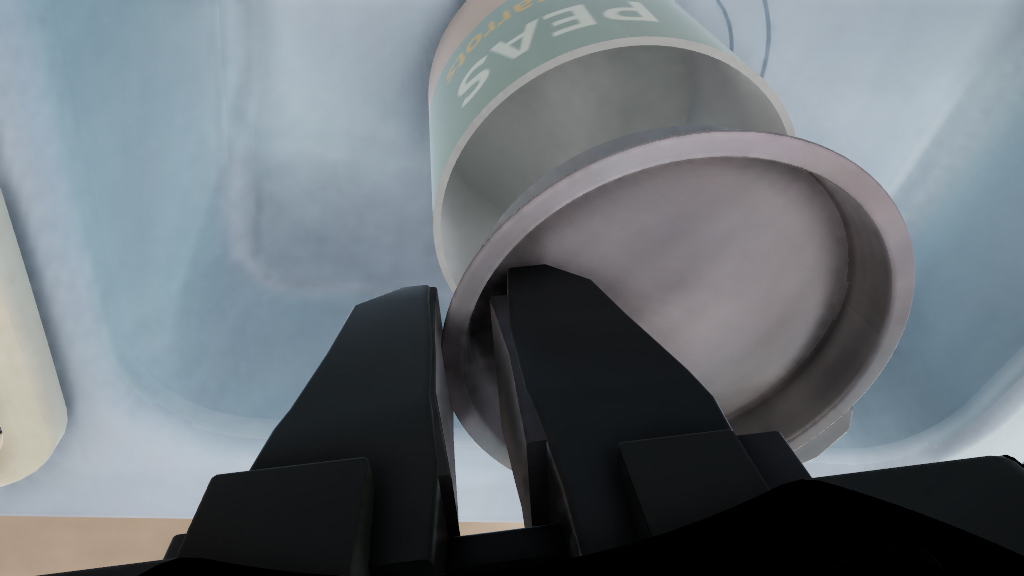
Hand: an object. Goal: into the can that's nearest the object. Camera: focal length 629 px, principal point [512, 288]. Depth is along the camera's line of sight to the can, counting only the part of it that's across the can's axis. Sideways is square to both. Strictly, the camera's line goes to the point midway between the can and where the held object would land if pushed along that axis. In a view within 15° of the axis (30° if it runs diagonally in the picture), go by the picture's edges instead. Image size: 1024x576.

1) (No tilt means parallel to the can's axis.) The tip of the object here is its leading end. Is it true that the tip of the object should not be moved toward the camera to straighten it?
No

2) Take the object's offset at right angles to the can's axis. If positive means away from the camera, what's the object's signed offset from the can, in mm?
+4.8 mm

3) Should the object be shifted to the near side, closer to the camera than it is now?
Yes
